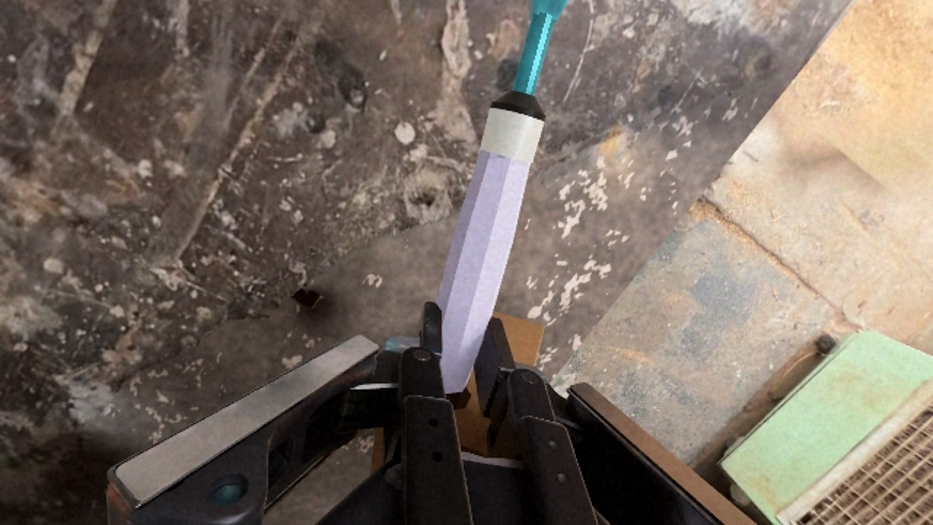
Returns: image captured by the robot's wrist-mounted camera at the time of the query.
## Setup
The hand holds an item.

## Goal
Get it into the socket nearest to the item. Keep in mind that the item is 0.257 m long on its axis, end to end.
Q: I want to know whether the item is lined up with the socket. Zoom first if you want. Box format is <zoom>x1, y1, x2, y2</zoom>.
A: <zoom>310, 240, 560, 490</zoom>
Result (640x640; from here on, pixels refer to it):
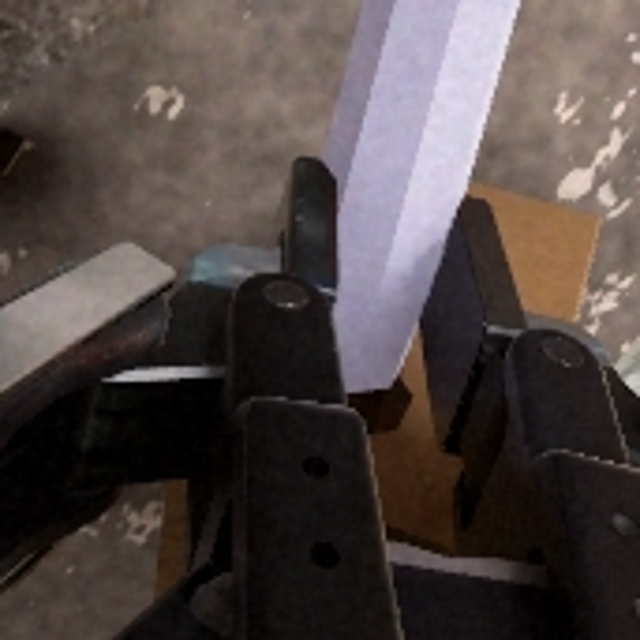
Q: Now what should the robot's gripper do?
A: Tilt the item's rear end 5° left, pivoting on its leading end. Shift the item 4 mm to the near side. Then slide it straight in.
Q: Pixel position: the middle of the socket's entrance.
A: [340, 390]
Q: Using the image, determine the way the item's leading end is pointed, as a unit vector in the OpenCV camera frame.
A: [-0.24, 0.92, 0.29]
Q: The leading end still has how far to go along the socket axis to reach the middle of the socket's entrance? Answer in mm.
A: 5 mm
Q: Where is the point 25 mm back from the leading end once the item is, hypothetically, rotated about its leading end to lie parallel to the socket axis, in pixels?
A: [367, 222]
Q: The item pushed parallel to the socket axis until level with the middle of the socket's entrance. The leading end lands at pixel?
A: [342, 377]
